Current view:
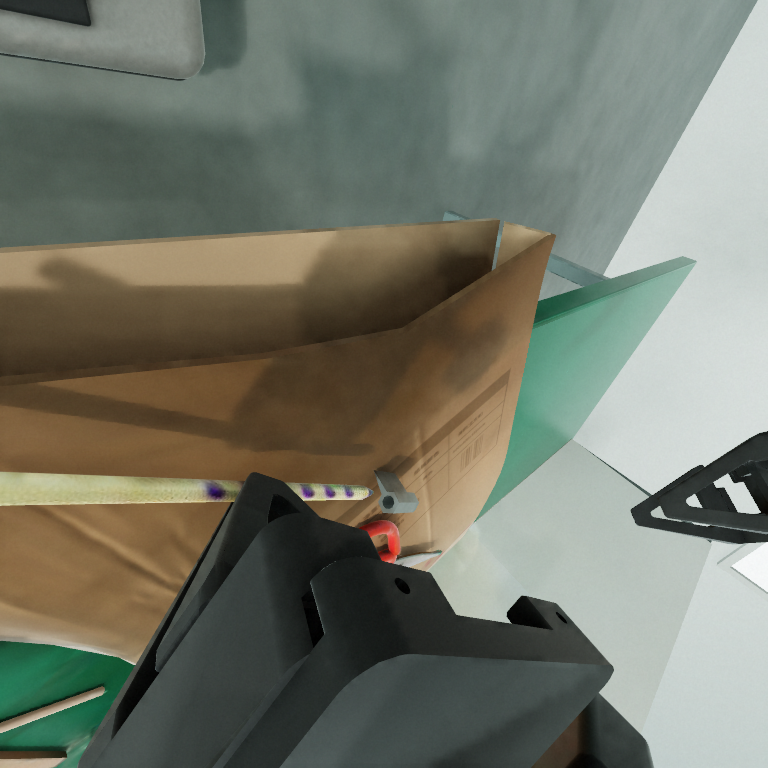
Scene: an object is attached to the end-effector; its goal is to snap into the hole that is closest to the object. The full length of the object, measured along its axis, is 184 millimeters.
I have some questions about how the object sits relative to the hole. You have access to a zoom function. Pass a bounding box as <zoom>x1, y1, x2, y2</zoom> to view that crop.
<zoom>340, 440, 440, 540</zoom>
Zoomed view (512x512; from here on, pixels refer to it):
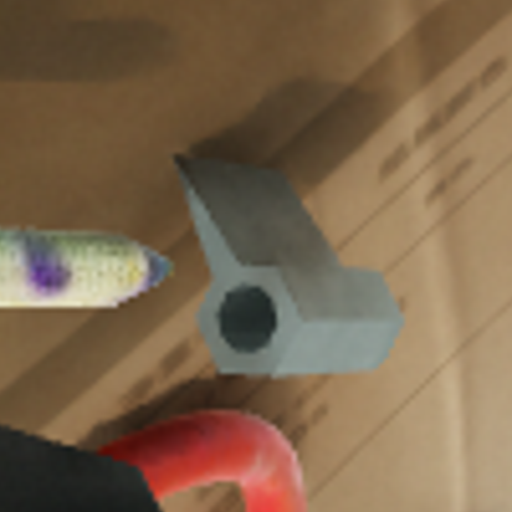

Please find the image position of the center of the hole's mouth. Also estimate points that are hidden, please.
(247, 318)

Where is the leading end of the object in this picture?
(167, 269)

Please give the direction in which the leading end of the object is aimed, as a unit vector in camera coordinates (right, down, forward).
[0.51, 0.24, 0.83]

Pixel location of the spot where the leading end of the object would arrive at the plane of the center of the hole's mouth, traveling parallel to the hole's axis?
(280, 274)

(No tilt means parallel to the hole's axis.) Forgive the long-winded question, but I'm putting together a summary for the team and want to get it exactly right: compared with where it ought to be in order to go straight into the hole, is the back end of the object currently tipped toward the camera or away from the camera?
Away

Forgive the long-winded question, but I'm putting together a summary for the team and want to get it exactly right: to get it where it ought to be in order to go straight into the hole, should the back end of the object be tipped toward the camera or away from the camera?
Toward

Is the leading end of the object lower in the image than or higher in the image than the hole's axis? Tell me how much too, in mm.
5.2 mm higher

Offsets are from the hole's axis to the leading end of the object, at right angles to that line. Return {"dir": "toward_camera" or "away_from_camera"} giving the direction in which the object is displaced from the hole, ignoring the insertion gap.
{"dir": "toward_camera"}
